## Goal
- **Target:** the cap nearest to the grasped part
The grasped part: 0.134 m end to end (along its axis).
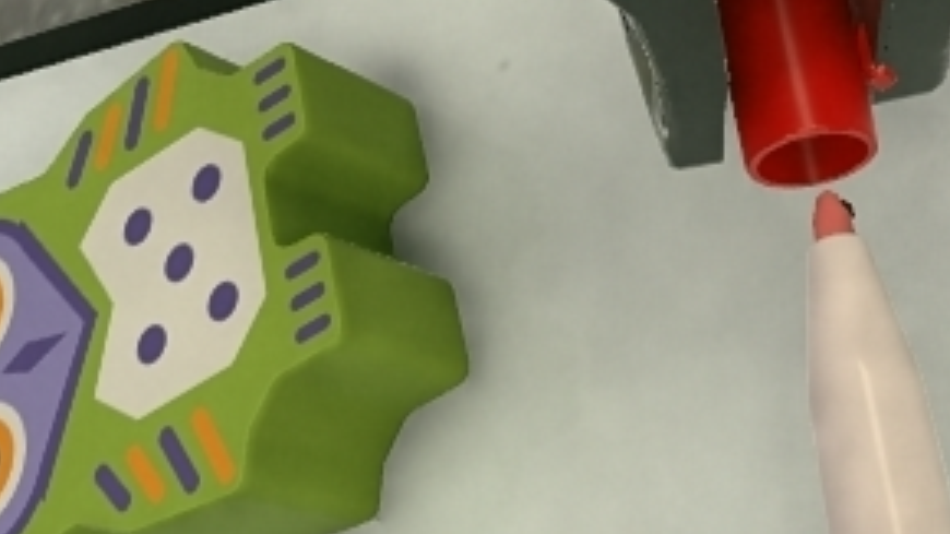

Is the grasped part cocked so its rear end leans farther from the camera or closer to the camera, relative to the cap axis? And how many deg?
closer, 1°
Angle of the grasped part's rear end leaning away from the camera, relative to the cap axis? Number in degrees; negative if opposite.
-1
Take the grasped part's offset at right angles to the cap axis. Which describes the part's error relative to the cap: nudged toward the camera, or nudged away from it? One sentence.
It's nudged toward the camera.
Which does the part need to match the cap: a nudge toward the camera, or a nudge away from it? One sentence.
It needs a nudge away from the camera.
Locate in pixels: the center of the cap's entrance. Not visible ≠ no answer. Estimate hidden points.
(813, 159)
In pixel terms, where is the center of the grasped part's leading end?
(827, 192)
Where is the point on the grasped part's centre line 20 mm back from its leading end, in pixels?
(881, 458)
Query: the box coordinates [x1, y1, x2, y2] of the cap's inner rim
[756, 133, 869, 184]
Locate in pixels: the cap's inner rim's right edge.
(869, 147)
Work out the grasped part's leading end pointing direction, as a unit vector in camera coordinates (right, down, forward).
[-0.17, -0.86, 0.49]
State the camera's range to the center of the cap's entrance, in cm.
14.5 cm
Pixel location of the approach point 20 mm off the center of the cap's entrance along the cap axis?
(865, 408)
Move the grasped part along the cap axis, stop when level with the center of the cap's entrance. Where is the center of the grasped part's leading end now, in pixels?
(812, 121)
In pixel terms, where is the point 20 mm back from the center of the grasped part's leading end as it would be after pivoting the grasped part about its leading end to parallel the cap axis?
(884, 460)
